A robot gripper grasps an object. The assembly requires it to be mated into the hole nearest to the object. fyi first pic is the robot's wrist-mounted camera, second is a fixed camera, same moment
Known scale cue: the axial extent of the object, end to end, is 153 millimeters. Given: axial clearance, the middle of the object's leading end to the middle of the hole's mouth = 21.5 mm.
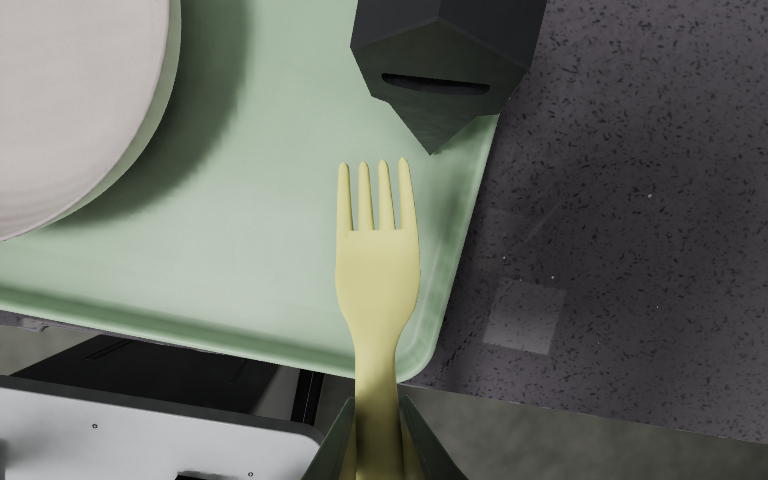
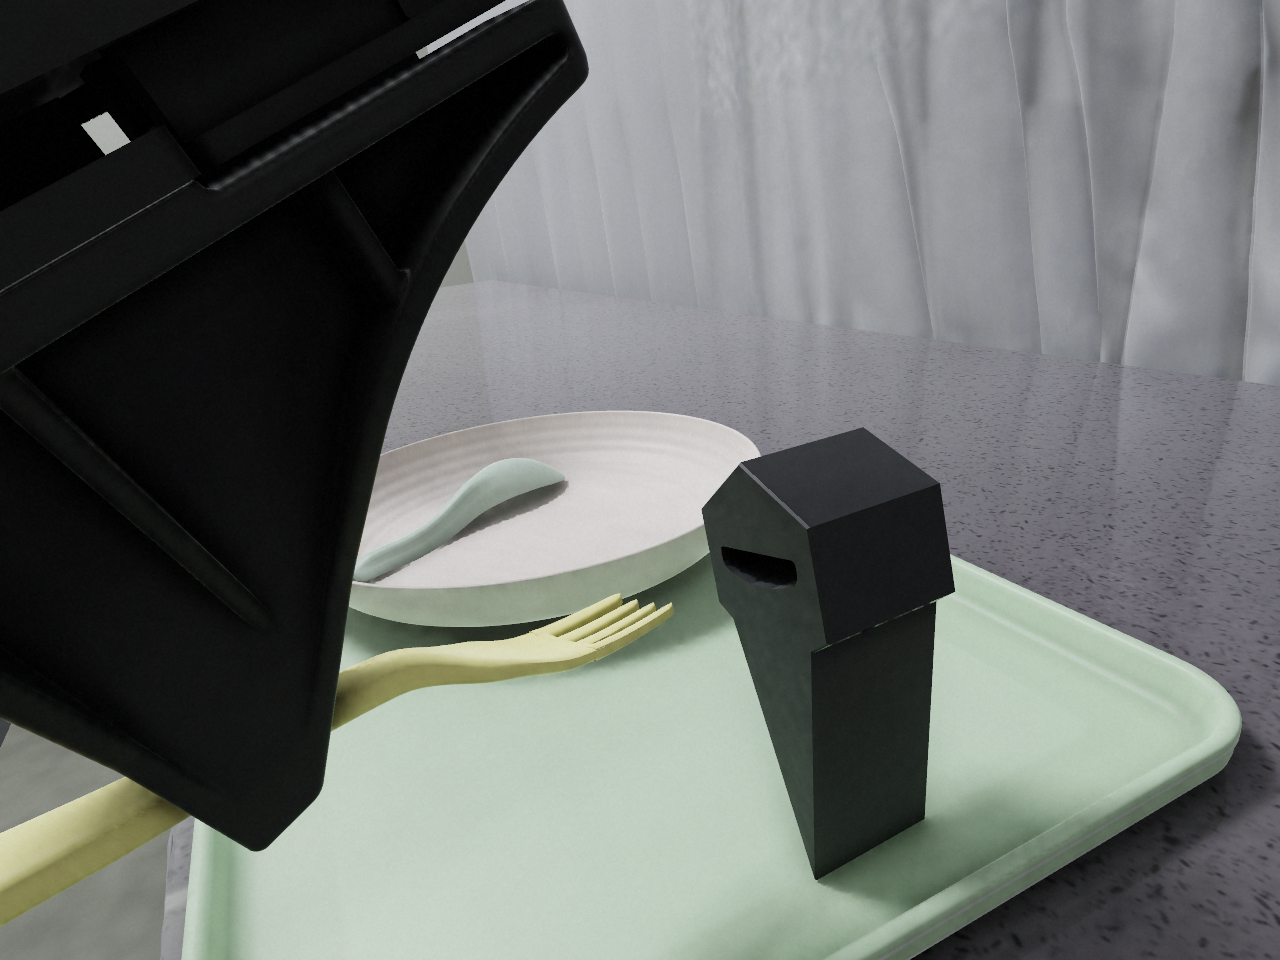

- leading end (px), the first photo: (373, 160)
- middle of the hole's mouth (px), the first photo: (433, 86)
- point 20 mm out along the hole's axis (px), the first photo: (417, 160)
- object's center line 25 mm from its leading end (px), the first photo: (376, 242)
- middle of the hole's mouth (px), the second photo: (757, 569)
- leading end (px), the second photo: (646, 604)
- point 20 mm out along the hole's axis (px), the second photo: (677, 598)
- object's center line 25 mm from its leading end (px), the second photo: (554, 654)
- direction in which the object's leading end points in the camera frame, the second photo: [0.75, -0.31, 0.59]
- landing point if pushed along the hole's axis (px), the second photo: (727, 575)
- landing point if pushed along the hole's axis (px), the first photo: (387, 86)

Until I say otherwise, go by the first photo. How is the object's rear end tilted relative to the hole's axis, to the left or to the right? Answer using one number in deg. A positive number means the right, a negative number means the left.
14

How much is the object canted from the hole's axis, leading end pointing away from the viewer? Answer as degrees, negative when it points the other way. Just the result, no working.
-1

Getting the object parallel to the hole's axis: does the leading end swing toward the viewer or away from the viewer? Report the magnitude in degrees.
1° away

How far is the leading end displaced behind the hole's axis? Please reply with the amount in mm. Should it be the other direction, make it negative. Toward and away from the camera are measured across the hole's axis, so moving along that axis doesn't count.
6.0

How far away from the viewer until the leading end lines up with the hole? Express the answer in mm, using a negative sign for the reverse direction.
-6.0

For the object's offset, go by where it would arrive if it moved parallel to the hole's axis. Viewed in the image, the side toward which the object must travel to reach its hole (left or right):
Right

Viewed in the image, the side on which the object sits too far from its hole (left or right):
Left

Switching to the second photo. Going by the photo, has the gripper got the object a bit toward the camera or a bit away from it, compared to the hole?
A bit away from the camera, 14.0 mm.

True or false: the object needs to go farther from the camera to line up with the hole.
False
